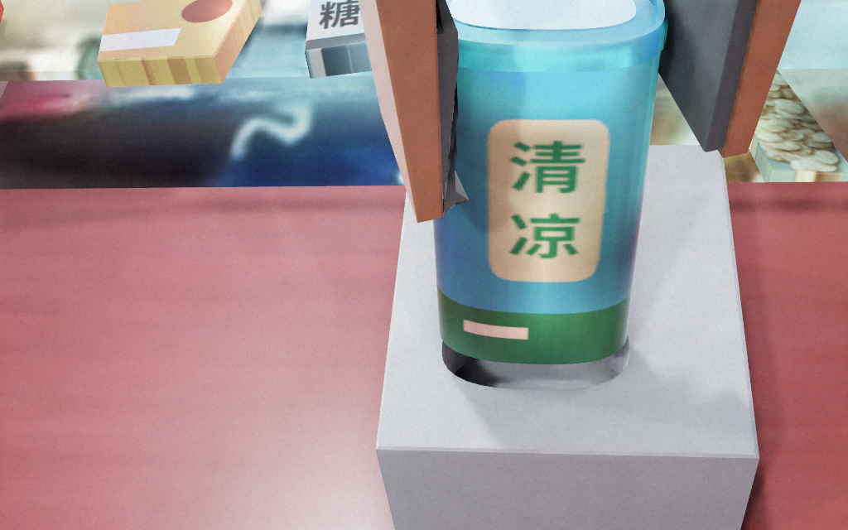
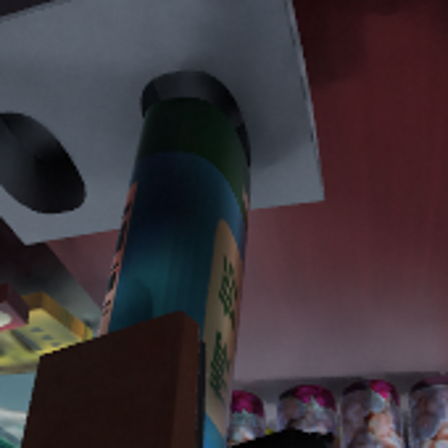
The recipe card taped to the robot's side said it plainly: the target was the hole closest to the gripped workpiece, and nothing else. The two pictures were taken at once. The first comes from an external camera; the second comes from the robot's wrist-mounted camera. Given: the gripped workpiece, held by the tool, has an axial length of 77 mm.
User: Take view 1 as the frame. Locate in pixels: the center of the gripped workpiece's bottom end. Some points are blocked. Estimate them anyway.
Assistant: x=532, y=325
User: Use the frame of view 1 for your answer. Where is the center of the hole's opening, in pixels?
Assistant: x=534, y=346
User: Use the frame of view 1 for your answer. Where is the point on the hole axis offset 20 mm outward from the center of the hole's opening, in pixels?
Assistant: x=533, y=288
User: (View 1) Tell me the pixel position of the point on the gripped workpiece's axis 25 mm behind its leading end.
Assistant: x=535, y=239
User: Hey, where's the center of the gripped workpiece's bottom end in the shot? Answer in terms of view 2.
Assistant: x=199, y=160
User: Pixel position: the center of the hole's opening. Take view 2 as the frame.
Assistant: x=198, y=134
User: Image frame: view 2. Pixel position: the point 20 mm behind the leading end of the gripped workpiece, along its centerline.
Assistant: x=189, y=232
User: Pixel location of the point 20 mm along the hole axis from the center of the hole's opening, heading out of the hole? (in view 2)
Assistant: x=197, y=202
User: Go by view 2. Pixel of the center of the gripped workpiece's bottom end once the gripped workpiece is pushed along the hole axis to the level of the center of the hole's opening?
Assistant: x=199, y=135
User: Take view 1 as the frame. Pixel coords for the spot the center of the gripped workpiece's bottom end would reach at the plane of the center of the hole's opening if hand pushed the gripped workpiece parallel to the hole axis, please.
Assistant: x=533, y=346
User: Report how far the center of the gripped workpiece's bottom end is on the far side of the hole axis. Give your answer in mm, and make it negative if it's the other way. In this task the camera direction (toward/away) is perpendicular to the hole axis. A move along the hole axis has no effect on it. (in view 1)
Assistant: 0
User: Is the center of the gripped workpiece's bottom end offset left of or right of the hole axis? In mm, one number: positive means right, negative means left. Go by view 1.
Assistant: 0
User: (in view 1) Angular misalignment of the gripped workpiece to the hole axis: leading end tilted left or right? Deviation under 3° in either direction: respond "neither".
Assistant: neither
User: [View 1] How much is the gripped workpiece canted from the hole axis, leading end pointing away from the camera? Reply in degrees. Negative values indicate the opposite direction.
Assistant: -5.4
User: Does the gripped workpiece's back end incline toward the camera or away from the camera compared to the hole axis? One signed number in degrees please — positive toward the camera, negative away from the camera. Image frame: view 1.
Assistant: -5.4
